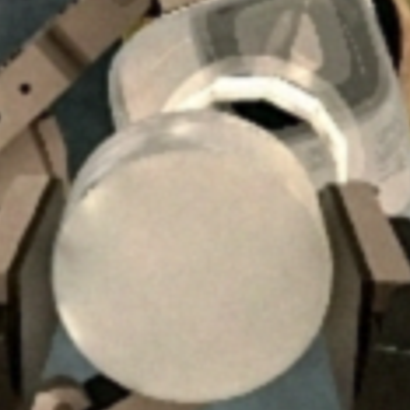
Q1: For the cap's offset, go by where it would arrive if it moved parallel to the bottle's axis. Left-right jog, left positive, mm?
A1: -5.4 mm
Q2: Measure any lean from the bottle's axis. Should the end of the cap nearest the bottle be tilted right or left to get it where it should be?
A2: right
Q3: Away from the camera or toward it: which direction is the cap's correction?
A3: Toward the camera.
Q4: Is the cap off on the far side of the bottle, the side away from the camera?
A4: Yes
